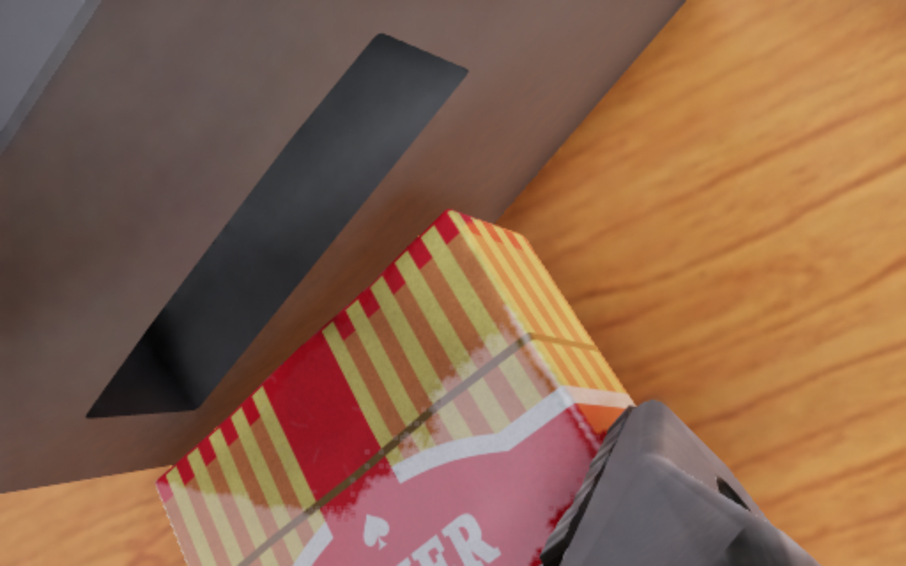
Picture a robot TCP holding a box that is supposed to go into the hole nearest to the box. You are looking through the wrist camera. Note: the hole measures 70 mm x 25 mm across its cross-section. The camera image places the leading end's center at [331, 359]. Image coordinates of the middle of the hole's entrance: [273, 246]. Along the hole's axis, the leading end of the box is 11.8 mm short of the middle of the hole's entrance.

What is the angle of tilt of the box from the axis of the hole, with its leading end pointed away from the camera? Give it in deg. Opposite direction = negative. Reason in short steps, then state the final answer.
If it were straight, the box would be seen about 68° from end-on
It's seen about 64° from end-on
Its tail end leans 68 - 64 = 4° towards the camera, so its leading end points away from the camera
=> +4
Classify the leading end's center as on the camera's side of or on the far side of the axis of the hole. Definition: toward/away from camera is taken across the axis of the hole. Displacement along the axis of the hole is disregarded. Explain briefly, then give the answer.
Leading end at [331, 359], hole at [273, 246]
Gap along the axis ≈ 11.8 mm
Pushed straight in, it lands at [287, 304]
Its miss has a component of 54.6 px away from the camera
Scale that way ≈ 3.12 px/mm
Offset = 54.6 / 3.12 = 17.5 mm
=> far side
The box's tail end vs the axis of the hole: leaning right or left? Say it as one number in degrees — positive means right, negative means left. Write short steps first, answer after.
Leading end at [331, 359]
30 mm back along its center line: [422, 531]
If it were straight, that would be at [455, 512]
The difference has a component of 37.6 px left
At about 7.22 px/mm, that's 37.6 / 7.22 = 5.2 mm
Its tail end leans asin(5.2 / 30) = 10° that way, so its leading end points right
=> -10
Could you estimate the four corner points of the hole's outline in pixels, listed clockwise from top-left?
[374, 28], [470, 70], [198, 409], [76, 422]
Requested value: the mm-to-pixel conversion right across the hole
7.2
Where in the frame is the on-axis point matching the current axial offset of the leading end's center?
[321, 305]
